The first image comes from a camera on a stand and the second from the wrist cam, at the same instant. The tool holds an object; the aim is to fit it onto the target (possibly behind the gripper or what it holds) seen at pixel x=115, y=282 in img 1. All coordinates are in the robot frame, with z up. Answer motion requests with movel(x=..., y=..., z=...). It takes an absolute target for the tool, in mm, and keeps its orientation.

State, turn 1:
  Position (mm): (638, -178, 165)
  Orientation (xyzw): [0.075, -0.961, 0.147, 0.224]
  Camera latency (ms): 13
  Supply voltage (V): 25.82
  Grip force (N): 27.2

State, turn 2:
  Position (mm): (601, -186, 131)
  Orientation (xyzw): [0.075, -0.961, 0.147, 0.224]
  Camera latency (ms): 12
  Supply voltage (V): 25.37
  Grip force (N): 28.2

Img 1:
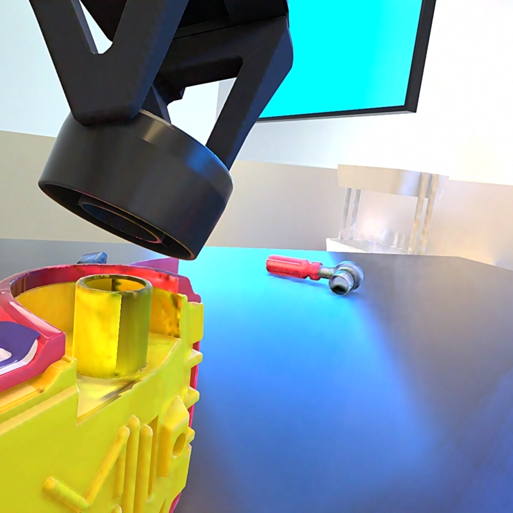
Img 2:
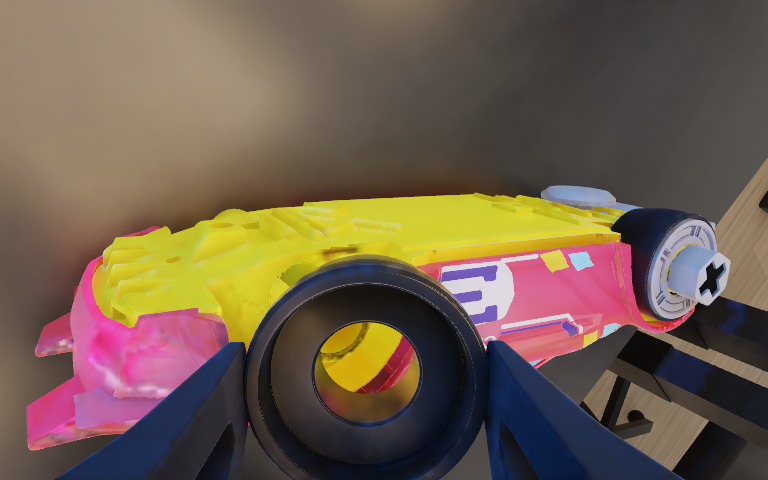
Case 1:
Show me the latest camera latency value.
12 ms
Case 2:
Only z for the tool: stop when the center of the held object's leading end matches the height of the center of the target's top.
movel(x=601, y=-186, z=115)
